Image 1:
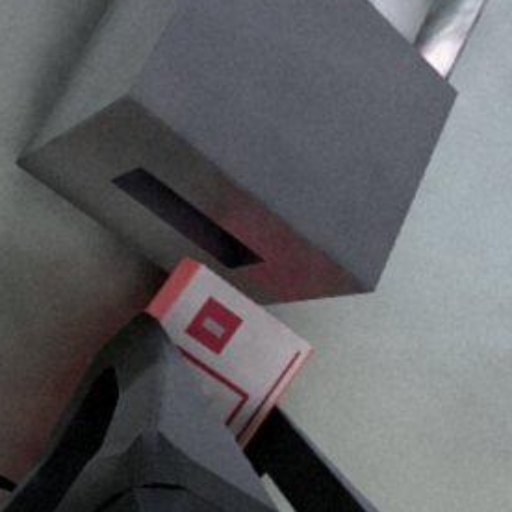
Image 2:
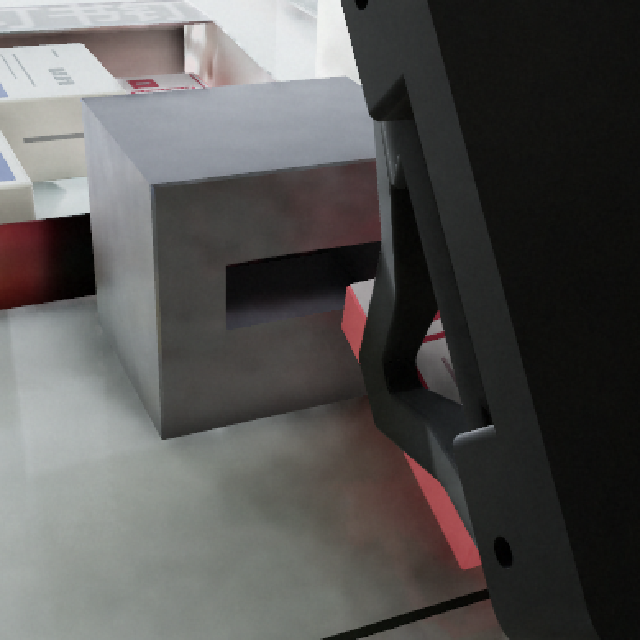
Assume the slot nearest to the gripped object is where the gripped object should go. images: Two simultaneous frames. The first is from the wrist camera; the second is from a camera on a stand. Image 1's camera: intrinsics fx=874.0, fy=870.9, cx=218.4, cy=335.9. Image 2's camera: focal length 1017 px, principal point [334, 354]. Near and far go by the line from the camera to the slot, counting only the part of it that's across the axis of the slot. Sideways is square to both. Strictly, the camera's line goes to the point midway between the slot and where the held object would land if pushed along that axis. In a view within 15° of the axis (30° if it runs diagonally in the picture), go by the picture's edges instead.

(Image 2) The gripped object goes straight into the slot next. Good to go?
No. Tilt the gripped object's tail end 14.3° toward the top of the picture and 14.5° nearer to the camera, pivoting on its leading end. Roll it 7.0° clockwise, as seen from its tail end. Shift the gripped object 14 mm toward the bottom of the picture and 15 mm nearer to the camera. Then guide it straight in.

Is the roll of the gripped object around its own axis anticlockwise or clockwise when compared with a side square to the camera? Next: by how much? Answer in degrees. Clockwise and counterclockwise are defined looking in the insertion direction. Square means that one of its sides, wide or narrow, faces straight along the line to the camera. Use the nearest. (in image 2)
Clockwise, 26.6°

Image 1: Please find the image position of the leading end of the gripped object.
[250, 301]

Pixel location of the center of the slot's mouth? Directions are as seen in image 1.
[188, 221]

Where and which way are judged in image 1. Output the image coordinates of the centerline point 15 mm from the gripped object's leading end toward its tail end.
[206, 362]

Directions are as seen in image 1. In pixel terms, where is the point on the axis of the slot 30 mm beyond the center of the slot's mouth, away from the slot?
[118, 357]

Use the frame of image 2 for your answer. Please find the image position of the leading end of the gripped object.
[417, 287]

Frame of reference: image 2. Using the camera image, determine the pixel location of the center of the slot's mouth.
[306, 284]

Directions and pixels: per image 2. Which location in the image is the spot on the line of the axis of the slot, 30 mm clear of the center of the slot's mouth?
[381, 365]

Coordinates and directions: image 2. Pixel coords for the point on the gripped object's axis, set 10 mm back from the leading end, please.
[439, 327]

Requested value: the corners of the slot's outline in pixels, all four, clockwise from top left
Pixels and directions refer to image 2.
[225, 264], [383, 239], [378, 302], [226, 330]

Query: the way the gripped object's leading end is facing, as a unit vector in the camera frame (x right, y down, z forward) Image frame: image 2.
[-0.37, -0.76, 0.54]

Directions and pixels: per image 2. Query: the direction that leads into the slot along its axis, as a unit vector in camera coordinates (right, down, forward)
[-0.43, -0.49, 0.76]

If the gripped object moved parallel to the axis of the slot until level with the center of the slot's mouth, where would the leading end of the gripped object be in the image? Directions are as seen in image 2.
[403, 276]

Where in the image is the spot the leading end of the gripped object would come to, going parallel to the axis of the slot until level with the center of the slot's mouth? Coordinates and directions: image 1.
[260, 280]

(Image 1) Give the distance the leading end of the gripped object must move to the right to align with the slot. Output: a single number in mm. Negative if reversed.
-18

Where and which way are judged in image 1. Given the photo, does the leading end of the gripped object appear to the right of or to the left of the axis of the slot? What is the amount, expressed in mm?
Right, 18 mm
